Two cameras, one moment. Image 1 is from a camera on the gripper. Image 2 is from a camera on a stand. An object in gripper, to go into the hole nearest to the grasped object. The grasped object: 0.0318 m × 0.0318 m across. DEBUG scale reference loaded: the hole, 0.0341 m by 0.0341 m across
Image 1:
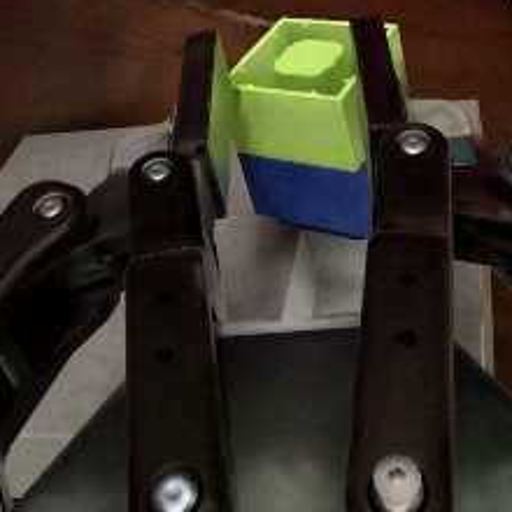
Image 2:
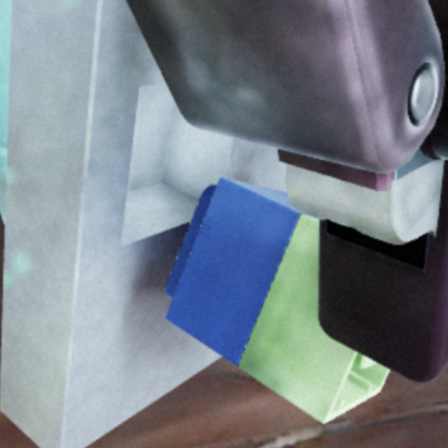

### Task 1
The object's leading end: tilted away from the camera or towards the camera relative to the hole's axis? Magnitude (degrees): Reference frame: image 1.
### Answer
1° towards
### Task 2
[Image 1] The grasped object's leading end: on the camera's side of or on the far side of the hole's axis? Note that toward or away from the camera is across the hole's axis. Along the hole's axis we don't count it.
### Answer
far side
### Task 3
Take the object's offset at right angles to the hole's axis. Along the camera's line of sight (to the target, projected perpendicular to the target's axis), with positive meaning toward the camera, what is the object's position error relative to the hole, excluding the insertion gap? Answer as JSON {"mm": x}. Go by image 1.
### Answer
{"mm": -19.2}
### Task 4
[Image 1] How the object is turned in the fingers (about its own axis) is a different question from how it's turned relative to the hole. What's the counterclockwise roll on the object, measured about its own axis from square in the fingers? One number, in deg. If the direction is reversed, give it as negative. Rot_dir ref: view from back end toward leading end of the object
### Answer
-29
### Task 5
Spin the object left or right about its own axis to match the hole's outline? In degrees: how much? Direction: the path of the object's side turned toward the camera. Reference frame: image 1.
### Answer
18° right
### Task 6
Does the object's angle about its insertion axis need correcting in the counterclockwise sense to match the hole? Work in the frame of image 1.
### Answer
Yes.
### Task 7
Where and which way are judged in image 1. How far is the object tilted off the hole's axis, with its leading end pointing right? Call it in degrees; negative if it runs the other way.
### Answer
-1
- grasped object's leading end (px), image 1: (341, 198)
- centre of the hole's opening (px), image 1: (359, 277)
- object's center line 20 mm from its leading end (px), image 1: (326, 134)
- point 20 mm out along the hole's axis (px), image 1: (343, 214)
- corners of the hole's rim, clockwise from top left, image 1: (301, 229), (433, 224), (428, 334), (277, 334)
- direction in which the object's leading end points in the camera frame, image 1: [0.23, 0.86, 0.46]
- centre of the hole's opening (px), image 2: (185, 157)
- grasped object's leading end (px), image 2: (215, 242)
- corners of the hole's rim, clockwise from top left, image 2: (139, 86), (244, 76), (220, 210), (120, 246)
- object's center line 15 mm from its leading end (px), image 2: (268, 270)
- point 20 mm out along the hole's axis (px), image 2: (259, 189)
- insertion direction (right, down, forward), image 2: [-0.76, -0.36, 0.54]
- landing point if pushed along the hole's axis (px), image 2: (187, 227)
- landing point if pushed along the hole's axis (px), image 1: (348, 223)
